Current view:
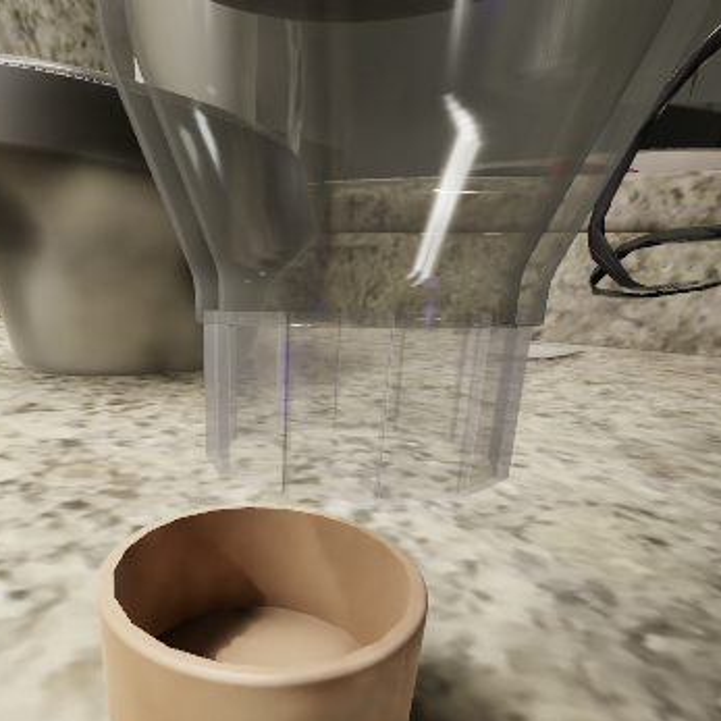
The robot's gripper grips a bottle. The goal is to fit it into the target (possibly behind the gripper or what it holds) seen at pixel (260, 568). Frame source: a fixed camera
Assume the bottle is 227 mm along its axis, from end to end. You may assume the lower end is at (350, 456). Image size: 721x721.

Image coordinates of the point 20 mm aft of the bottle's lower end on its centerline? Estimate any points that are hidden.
(360, 305)
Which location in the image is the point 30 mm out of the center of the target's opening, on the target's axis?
(267, 358)
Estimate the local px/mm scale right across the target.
6.9
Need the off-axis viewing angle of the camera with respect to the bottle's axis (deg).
76°
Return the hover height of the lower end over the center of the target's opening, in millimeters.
15.8 mm
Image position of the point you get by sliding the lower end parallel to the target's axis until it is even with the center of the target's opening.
(341, 554)
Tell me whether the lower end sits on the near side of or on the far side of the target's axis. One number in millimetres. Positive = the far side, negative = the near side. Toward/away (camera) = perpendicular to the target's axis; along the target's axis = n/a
+6.1
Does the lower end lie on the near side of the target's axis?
no
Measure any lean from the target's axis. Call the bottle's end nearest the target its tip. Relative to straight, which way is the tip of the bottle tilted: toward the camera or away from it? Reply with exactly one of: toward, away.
toward
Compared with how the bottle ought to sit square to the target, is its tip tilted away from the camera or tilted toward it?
Toward it
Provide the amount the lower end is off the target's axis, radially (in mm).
13.2 mm
